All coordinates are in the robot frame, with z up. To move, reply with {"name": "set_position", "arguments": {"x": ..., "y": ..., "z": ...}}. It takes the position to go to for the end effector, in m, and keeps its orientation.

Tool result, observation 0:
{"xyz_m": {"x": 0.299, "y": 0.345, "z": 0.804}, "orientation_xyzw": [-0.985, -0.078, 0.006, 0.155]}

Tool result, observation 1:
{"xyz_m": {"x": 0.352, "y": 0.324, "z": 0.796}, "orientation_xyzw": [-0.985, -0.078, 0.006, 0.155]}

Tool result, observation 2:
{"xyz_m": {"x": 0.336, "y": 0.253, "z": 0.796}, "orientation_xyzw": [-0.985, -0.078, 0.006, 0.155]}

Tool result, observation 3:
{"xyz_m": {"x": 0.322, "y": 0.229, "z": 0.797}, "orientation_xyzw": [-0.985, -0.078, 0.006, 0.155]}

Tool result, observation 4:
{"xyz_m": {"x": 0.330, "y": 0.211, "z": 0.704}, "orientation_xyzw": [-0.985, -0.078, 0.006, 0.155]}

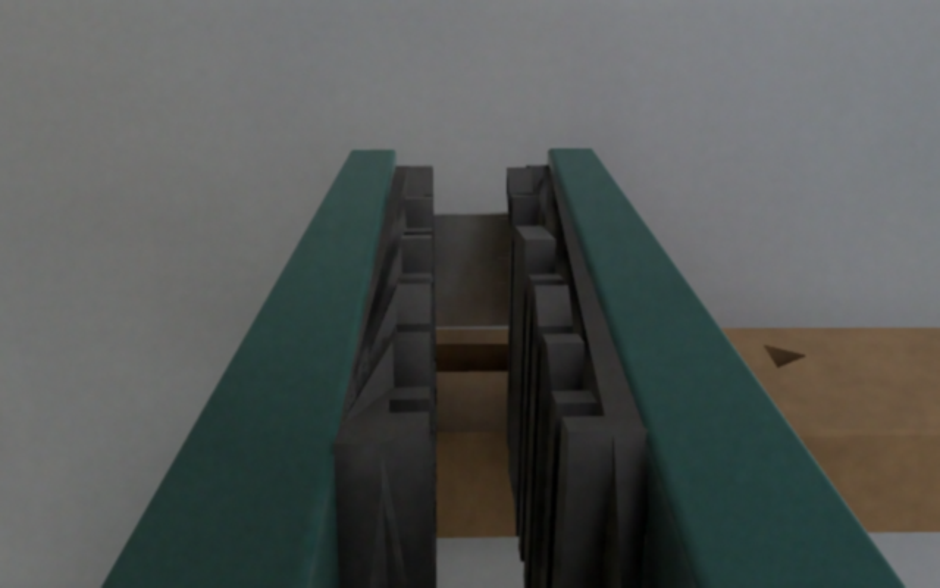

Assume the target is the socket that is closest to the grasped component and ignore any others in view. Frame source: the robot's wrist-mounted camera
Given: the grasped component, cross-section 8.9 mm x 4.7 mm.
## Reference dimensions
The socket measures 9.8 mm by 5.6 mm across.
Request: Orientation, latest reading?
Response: [-0.985, -0.078, 0.006, 0.155]

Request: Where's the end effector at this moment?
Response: {"x": 0.330, "y": 0.211, "z": 0.704}

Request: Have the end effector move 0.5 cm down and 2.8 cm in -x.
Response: {"name": "set_position", "arguments": {"x": 0.302, "y": 0.211, "z": 0.699}}
